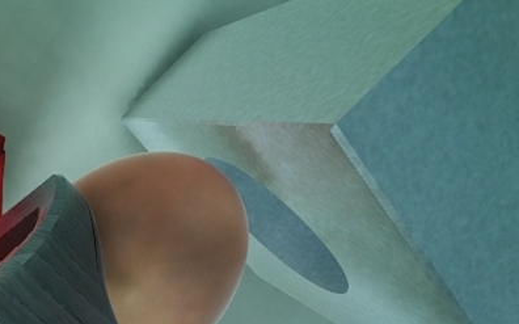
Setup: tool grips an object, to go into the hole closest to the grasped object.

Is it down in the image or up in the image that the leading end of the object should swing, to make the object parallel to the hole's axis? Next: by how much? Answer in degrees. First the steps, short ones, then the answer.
Leading end at [225, 177]
30 mm back along its center line: [114, 280]
If it were straight, that would be at [117, 283]
The difference has a component of 3.7 px up in the image
At about 4.94 px/mm, that's 3.7 / 4.94 = 0.7 mm
Its back end leans asin(0.7 / 30) = 1° that way, so its leading end points down in the image
=> up, 1°
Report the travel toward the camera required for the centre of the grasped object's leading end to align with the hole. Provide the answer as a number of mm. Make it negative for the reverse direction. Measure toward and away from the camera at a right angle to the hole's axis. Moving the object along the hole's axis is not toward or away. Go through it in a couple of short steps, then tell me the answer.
Leading end at [225, 177], hole at [270, 226]
Gap along the axis ≈ 4.4 mm
Pushed straight in, it lands at [241, 162]
Its miss has a component of 26.6 px toward the camera
Scale that way ≈ 1.17 px/mm
Offset = 26.6 / 1.17 = 22.7 mm
=> -22.7
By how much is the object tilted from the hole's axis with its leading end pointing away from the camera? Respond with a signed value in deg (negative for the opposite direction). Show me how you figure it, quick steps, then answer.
If it were straight, the object would be seen about 77° from end-on
It's seen about 77° from end-on
Its back end leans 77 - 77 = 0°
=> 0
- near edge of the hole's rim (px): [294, 212]
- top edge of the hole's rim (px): [202, 161]
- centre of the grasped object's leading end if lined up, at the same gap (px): [256, 239]
